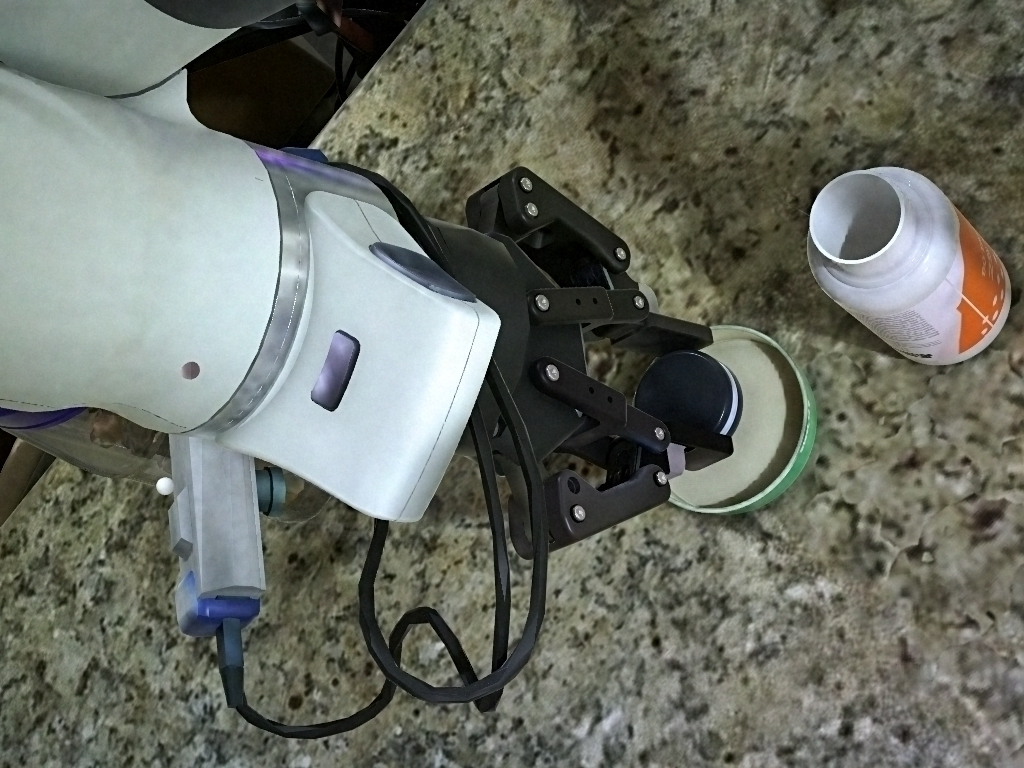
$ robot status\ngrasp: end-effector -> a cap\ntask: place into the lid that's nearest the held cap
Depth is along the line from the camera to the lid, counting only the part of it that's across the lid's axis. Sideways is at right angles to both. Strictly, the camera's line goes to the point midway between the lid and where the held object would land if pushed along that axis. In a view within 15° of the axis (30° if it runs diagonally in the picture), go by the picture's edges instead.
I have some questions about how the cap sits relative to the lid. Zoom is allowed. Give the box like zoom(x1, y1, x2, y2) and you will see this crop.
zoom(480, 200, 890, 610)
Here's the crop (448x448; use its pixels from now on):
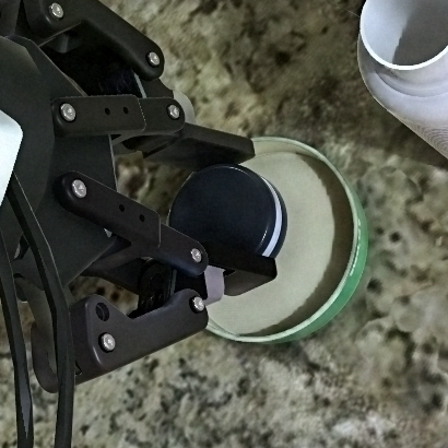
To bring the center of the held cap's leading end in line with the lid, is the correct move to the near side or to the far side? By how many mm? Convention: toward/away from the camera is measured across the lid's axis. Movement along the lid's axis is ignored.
near side, 9 mm
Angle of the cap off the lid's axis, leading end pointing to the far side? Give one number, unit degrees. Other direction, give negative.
-1
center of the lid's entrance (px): (257,237)
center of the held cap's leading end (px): (235,227)
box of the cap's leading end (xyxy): [184, 171, 287, 283]
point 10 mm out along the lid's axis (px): (246,231)
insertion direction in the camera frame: [0.49, 0.22, 0.84]
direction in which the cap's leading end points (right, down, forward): [0.51, 0.23, 0.83]
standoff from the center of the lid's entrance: 2 mm
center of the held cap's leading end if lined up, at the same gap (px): (255,236)
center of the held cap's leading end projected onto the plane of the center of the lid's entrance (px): (237,228)
